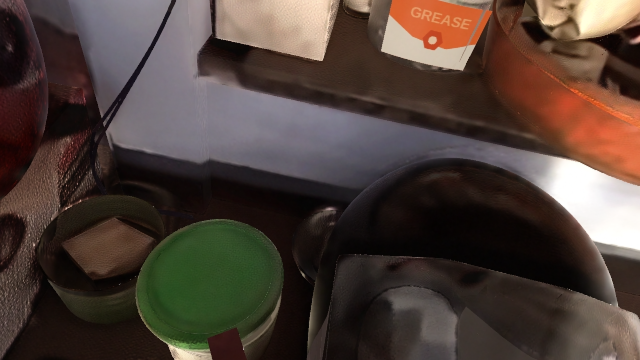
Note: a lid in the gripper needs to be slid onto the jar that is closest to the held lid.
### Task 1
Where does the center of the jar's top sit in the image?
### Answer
(220,291)

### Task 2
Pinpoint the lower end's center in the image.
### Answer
(213,282)

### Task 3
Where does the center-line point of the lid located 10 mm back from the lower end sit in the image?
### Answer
(211,276)

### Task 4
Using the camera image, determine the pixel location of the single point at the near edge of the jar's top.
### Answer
(223,353)

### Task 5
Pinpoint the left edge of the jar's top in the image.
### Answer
(155,298)

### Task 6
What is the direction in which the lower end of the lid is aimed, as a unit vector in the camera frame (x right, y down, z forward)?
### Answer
[-0.05, 0.69, 0.72]

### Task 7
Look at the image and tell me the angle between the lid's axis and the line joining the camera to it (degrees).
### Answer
31

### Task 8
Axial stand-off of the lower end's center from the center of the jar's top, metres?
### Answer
0.0270 m

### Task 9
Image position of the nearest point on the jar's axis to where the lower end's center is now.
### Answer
(220,276)

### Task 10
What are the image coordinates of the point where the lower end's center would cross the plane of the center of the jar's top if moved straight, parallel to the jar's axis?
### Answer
(214,297)

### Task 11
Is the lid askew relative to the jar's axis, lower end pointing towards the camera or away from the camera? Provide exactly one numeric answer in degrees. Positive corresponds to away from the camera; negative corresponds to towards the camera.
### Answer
-2

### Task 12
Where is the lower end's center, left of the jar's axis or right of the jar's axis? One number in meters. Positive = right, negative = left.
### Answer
-0.0059

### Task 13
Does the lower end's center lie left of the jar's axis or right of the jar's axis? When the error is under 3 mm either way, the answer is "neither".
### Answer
left

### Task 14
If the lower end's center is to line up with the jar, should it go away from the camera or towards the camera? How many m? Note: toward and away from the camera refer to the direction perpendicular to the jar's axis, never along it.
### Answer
0.0044 m away

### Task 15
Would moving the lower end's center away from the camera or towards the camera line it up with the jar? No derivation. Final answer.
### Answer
away
